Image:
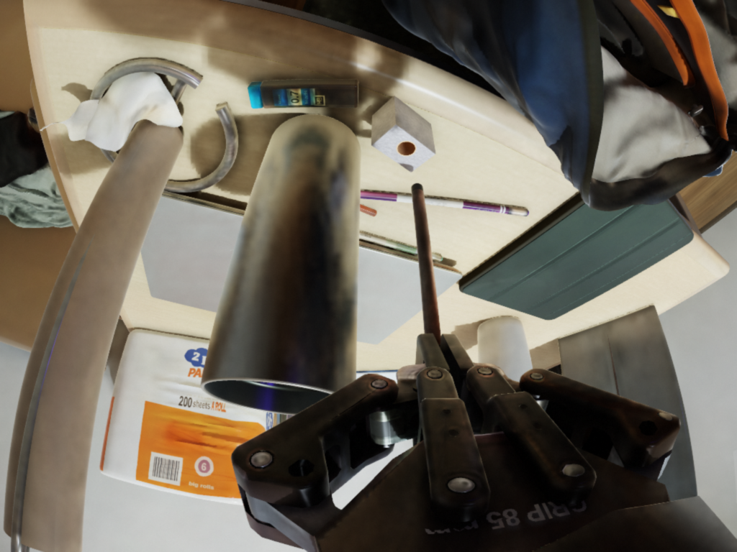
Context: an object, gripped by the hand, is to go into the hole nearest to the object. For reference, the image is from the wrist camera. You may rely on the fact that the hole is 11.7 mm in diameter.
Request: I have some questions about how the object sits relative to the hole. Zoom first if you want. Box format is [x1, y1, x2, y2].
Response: [350, 120, 470, 240]
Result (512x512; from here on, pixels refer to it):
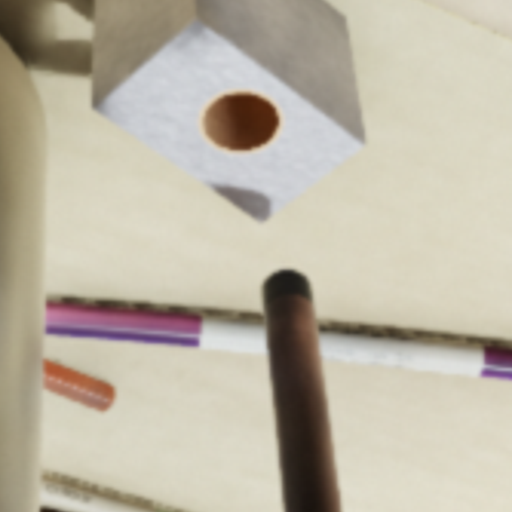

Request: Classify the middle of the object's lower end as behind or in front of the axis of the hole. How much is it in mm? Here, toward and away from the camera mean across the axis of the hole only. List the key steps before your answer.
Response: Leading end at (285, 285), hole at (240, 122)
Gap along the axis ≈ 18.1 mm
Pushed straight in, it lands at (279, 207)
Its miss has a component of 87.4 px away from the viewer
Scale that way ≈ 4.77 px/mm
Offset = 87.4 / 4.77 = 18.3 mm
=> Behind, 18.3 mm

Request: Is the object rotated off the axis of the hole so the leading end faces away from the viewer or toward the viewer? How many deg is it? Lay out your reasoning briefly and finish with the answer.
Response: Leading end at (285, 285)
30 mm back along its center line: (302, 423)
If it were straight, that would be at (297, 434)
The difference has a component of 10.0 px toward the viewer
At about 4.53 px/mm, that's 10.0 / 4.53 = 2.2 mm
Its tail end leans asin(2.2 / 30) = 4° that way, so its leading end points away from the viewer
=> Away, 4 deg

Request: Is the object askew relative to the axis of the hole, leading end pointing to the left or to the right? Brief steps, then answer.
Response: Leading end at (285, 285)
30 mm back along its center line: (302, 423)
If it were straight, that would be at (297, 434)
The difference has a component of 5.7 px to the right
At about 7.07 px/mm, that's 5.7 / 7.07 = 0.8 mm
Its tail end leans asin(0.8 / 30) = 2° that way, so its leading end points to the left
=> Left

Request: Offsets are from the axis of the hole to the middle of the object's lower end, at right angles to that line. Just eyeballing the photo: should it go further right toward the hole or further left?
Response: It should go further left.
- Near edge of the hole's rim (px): (238, 92)
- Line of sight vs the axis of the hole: 39 deg
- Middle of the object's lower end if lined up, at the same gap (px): (246, 199)
